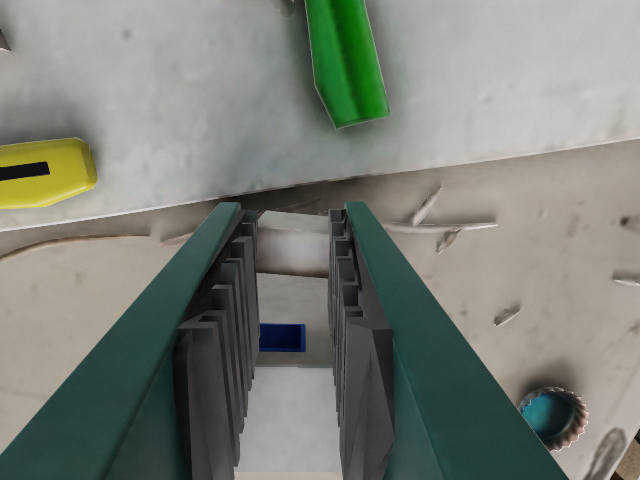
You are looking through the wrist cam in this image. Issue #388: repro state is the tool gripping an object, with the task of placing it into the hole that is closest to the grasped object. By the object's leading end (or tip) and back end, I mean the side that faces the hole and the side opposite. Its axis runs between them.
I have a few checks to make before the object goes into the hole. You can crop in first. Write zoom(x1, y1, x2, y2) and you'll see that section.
zoom(90, 150, 420, 480)
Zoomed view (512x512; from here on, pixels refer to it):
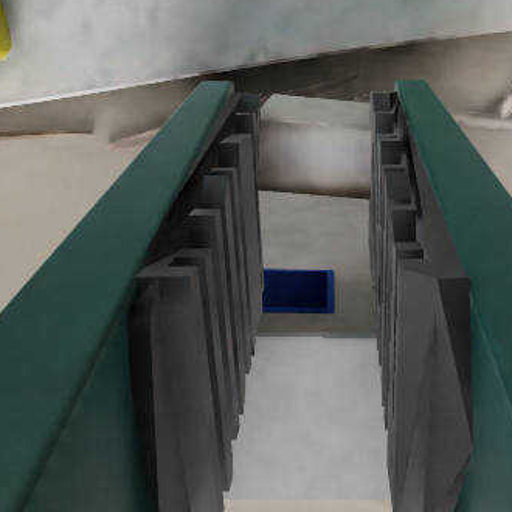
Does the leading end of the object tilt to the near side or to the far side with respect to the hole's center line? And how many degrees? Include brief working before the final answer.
Leading end at (320, 179)
10 mm back along its center line: (321, 110)
If it were straight, that would be at (322, 108)
The difference has a component of 1.9 px to the near side
At about 1.35 px/mm, that's 1.9 / 1.35 = 1.4 mm
Its back end leans asin(1.4 / 10) = 8° that way, so its leading end points to the far side
Answer: 8 deg to the far side
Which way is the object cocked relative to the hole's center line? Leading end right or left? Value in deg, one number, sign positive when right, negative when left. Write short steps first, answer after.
Leading end at (320, 179)
10 mm back along its center line: (321, 110)
If it were straight, that would be at (322, 108)
The difference has a component of 1.4 px left
At about 7.43 px/mm, that's 1.4 / 7.43 = 0.2 mm
Its back end leans asin(0.2 / 10) = 1° that way, so its leading end points right
Answer: 1
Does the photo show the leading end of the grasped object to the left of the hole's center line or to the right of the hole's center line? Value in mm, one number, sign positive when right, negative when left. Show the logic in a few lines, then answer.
Leading end at (320, 179), hole at (259, 289)
Gap along the axis ≈ 17.0 mm
Pushed straight in, it lands at (318, 291)
Its miss has a component of 58.7 px right
Scale that way ≈ 6.91 px/mm
Offset = 58.7 / 6.91 = 8.5 mm
Answer: 8.5
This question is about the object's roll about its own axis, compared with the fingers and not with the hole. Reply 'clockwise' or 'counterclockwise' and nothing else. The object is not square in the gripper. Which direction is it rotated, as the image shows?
clockwise
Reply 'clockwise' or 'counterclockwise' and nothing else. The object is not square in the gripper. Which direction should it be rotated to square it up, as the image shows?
counterclockwise
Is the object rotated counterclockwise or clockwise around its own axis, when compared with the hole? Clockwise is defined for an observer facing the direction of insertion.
clockwise
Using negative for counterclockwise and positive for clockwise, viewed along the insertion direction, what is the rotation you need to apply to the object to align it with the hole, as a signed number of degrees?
-9°
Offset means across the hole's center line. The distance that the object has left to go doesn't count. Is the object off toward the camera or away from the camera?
toward the camera
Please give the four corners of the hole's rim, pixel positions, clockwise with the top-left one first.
(199, 269), (327, 271), (327, 311), (180, 309)
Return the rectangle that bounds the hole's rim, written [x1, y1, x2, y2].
[180, 269, 327, 311]
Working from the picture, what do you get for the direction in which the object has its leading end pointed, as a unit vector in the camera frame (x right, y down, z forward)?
[-0.03, 0.93, 0.36]
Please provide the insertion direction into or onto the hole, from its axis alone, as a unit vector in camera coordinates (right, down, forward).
[-0.04, 0.97, 0.22]
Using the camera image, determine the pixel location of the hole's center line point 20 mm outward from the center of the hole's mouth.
(259, 156)
